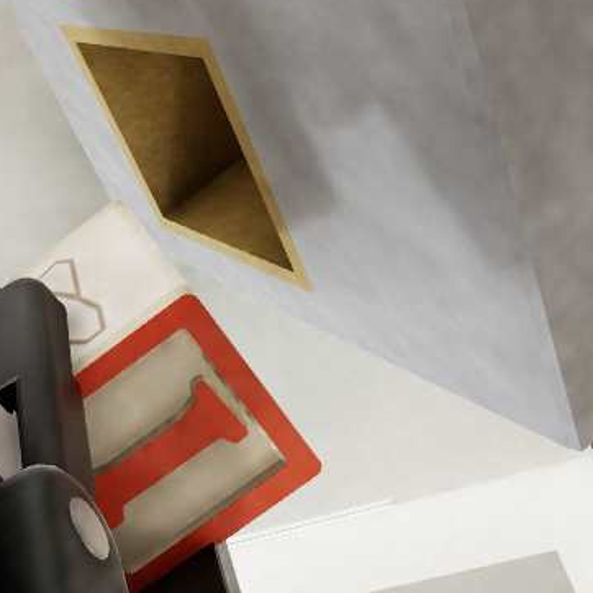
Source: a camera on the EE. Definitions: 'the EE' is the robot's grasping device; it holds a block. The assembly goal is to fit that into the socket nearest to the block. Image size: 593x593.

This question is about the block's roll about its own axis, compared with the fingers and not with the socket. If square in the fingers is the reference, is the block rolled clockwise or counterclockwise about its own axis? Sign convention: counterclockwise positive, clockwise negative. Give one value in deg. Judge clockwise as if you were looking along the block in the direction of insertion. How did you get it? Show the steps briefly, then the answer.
Across its leading end, its midline runs from [150, 236] to [274, 402]
Square in the fingers, that would run from [151, 237] to [273, 400]
So it's rolled about 2° counterclockwise
Final answer: 2
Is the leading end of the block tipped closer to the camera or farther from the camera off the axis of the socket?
Closer
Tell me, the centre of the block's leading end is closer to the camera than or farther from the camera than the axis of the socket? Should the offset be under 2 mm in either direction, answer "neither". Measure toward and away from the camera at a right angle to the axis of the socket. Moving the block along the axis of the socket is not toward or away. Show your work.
Leading end at [216, 324], socket at [179, 151]
Gap along the axis ≈ 13.8 mm
Pushed straight in, it lands at [300, 256]
Its miss has a component of 31.1 px closer to the camera
Scale that way ≈ 3.09 px/mm
Offset = 31.1 / 3.09 = 10.1 mm
Final answer: Closer
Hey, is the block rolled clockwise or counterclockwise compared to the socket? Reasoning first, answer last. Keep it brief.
Across its leading end, its midline runs from [150, 236] to [274, 402]
Matched to the socket, that would run from [153, 239] to [271, 398]
So it's rolled about 4° counterclockwise
Final answer: Counterclockwise
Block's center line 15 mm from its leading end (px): [117, 397]
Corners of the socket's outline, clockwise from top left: [74, 41], [202, 58], [295, 273], [163, 218]
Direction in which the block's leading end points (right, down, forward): [0.79, -0.60, -0.11]
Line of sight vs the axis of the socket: 68°
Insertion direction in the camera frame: [0.78, -0.60, 0.18]
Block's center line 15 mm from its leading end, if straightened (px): [120, 400]
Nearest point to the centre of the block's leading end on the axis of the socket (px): [100, 211]
